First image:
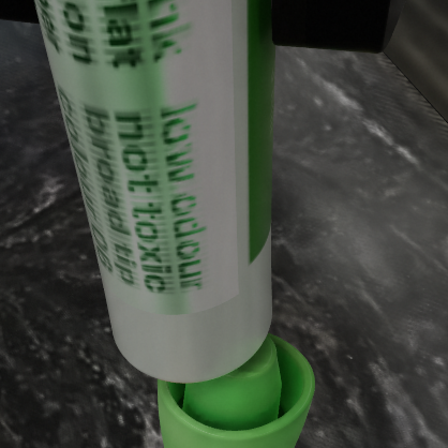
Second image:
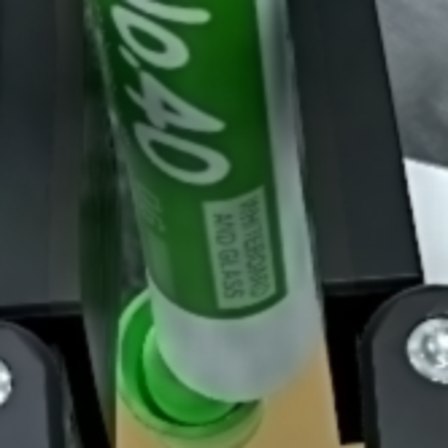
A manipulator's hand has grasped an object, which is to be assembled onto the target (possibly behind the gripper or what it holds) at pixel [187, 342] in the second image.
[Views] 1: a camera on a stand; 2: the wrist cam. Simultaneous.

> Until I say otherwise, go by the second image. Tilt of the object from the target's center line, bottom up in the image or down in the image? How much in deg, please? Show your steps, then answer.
Bottom at (237,325)
50 mm back along its center line: (201,69)
If it were straight, that would be at (211,183)
The difference has a component of 119.5 px up in the image
At about 10.54 px/mm, that's 119.5 / 10.54 = 11.3 mm
Its tail end leans asin(11.3 / 50) = 13° that way, so its bottom points down in the image
Answer: down, 13°
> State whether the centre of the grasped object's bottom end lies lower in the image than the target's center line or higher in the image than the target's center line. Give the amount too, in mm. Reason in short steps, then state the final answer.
Bottom at (237,325), target at (187,342)
Gap along the axis ≈ 3.5 mm
Pushed straight on, it lands at (238,333)
Its miss has a component of 7.3 px up in the image
Scale that way ≈ 8.99 px/mm
Offset = 7.3 / 8.99 = 0.8 mm
Answer: higher, 0.8 mm
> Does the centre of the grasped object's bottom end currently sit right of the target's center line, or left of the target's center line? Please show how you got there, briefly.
Bottom at (237,325), target at (187,342)
Gap along the axis ≈ 3.5 mm
Pushed straight on, it lands at (238,333)
Its miss has a component of 51.8 px right
Scale that way ≈ 8.86 px/mm
Offset = 51.8 / 8.86 = 5.8 mm
Answer: right
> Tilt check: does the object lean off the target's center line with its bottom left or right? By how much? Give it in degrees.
right, 1°
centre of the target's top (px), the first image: (237,349)
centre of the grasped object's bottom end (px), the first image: (189,319)
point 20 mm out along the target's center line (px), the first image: (252,218)
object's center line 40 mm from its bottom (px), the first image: (160,58)
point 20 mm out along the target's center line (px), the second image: (174,295)
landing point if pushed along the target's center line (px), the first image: (188,338)
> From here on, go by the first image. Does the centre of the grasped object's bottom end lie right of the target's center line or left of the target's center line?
left
